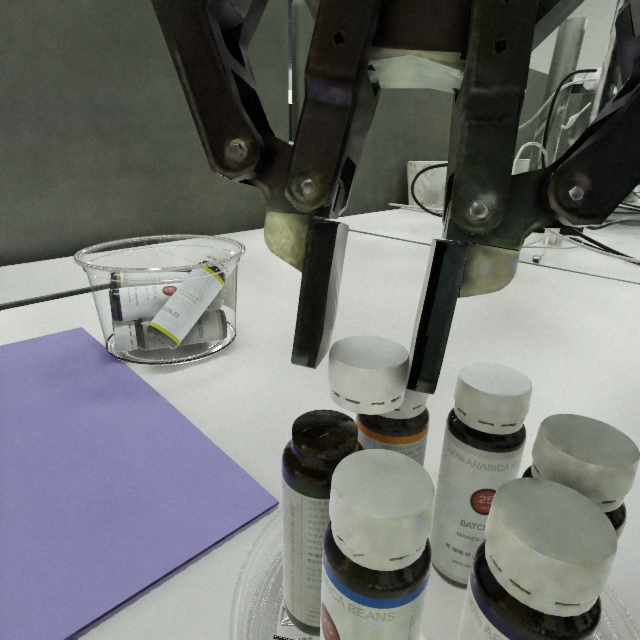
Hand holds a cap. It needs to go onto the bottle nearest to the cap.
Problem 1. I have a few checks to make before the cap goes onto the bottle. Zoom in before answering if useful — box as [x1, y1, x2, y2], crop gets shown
[220, 310, 480, 570]
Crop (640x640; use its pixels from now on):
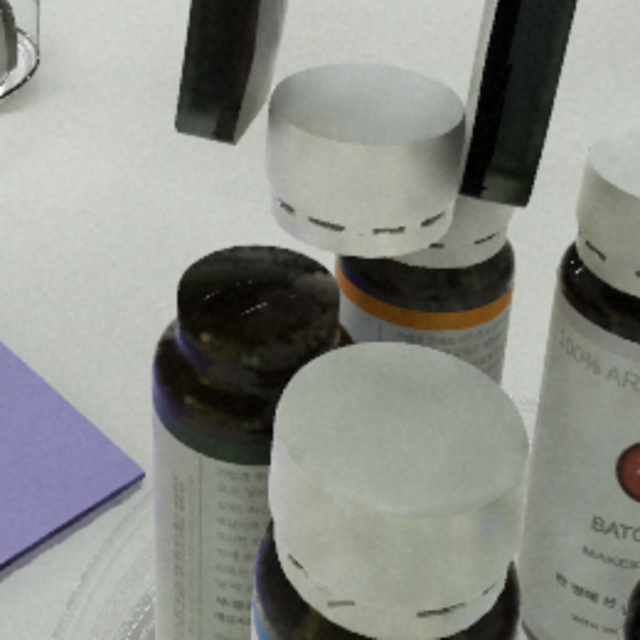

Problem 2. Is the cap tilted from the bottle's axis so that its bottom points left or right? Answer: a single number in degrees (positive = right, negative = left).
0

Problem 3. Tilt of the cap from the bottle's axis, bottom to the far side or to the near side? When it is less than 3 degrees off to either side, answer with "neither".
neither

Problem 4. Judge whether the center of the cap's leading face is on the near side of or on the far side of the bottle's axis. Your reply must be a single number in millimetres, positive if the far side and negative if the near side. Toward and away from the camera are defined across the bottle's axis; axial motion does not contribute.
6

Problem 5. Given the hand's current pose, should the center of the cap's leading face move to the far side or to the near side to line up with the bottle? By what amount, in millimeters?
6 mm to the near side
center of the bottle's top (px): (258, 290)
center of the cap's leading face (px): (360, 207)
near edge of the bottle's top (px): (252, 342)
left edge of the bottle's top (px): (177, 284)
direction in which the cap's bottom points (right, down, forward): [-0.02, 0.93, 0.36]
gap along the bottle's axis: 8 mm
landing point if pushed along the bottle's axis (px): (356, 266)
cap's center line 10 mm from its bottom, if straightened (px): (365, 128)
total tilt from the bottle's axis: 0 degrees
